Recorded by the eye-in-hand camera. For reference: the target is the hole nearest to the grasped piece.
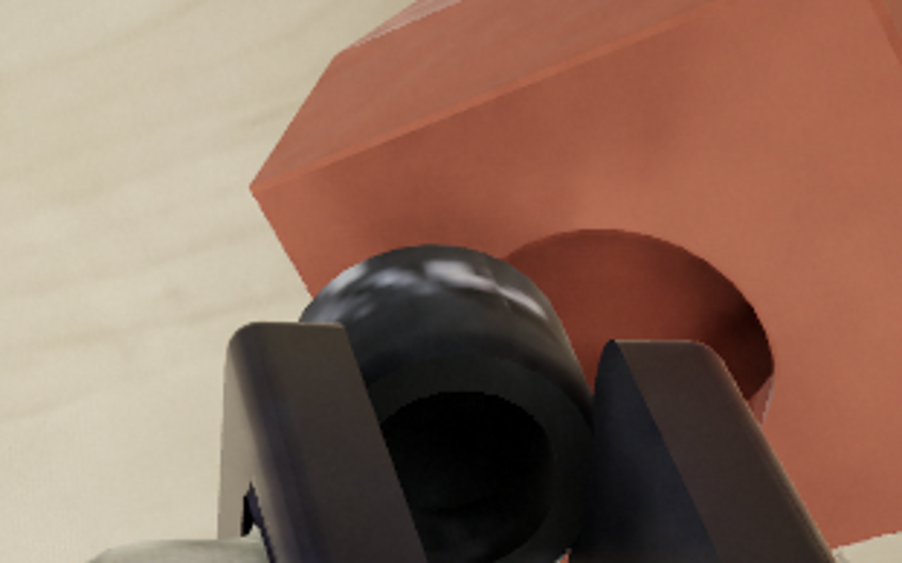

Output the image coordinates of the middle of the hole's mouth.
(609, 368)
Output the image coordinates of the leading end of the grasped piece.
(424, 376)
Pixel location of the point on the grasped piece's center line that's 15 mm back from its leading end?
(451, 470)
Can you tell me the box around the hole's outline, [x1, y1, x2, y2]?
[453, 229, 774, 501]
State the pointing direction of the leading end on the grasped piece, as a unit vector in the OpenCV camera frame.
[0.05, -0.39, 0.92]
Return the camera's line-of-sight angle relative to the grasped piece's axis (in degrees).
25 degrees
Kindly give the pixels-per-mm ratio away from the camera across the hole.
11.4
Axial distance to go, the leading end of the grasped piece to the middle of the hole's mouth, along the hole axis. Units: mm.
13.4 mm
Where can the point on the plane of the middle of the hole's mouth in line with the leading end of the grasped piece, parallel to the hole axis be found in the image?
(465, 288)
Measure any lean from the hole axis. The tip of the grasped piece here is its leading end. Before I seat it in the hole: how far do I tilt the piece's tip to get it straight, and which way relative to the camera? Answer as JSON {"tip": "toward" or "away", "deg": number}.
{"tip": "toward", "deg": 12}
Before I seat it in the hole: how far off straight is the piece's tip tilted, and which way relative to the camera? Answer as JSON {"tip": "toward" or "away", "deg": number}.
{"tip": "away", "deg": 12}
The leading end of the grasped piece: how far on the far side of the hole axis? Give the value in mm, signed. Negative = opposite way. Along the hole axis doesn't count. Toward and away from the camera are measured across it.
-1.9
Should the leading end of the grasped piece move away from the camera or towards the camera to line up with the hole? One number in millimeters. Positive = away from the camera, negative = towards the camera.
1.9
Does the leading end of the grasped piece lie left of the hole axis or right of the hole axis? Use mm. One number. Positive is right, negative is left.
-12.1
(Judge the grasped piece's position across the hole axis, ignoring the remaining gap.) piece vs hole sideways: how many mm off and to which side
12.1 mm, left
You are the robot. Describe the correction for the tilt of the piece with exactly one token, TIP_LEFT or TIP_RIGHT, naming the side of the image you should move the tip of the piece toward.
TIP_RIGHT
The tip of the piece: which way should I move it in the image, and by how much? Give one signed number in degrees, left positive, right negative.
-17°
